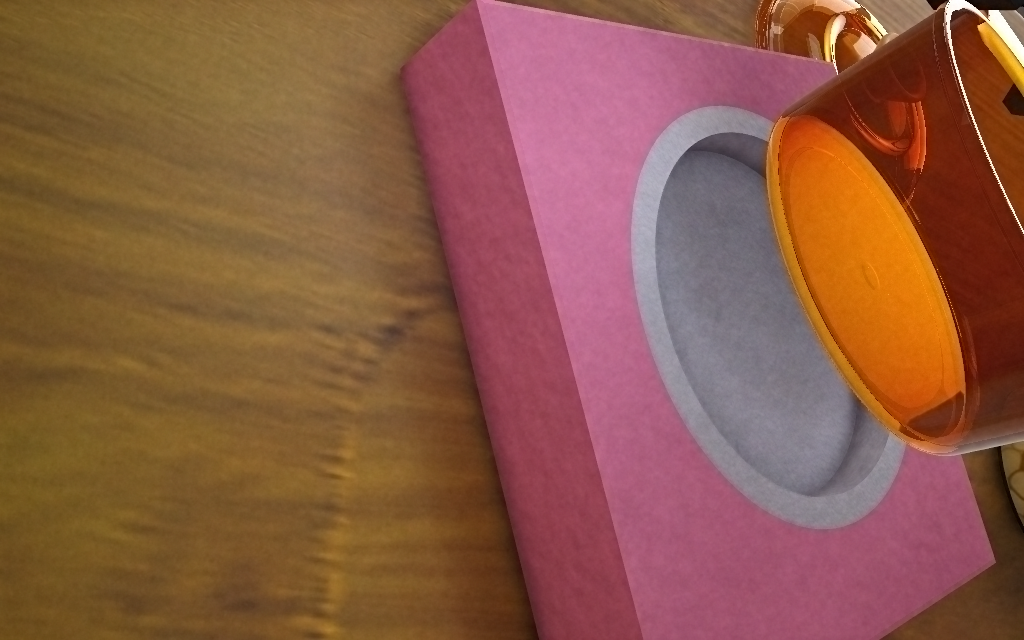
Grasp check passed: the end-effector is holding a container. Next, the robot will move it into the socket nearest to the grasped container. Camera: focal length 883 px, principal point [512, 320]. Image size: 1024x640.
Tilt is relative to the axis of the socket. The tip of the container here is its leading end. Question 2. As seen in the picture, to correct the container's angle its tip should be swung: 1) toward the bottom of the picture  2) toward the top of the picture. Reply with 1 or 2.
2

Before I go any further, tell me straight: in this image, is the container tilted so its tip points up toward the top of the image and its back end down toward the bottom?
No

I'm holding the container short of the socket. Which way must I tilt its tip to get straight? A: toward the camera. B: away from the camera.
B

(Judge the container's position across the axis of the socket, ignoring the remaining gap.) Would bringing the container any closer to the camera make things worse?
No

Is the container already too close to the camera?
No

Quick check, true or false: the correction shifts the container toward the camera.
True
